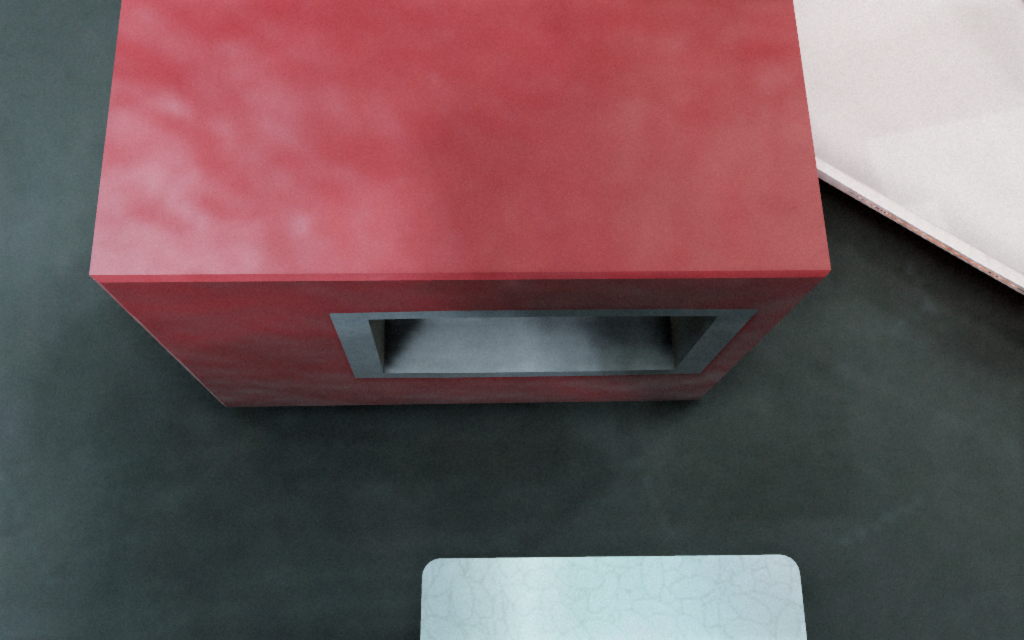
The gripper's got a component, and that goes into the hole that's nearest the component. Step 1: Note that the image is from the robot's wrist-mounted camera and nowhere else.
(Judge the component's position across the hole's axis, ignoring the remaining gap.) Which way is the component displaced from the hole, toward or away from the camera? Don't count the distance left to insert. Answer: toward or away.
toward

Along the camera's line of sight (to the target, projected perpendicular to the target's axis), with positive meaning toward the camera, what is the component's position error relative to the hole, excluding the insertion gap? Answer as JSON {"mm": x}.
{"mm": 3.6}

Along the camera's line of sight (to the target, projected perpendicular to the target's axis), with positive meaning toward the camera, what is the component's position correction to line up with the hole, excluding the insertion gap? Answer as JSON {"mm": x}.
{"mm": -3.6}

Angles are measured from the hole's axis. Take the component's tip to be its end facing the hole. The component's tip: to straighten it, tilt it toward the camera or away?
Toward, by 2°.

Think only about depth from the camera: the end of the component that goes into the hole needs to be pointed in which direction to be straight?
Toward the camera

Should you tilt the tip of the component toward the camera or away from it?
toward

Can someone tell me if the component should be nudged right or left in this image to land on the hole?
It should be nudged left.
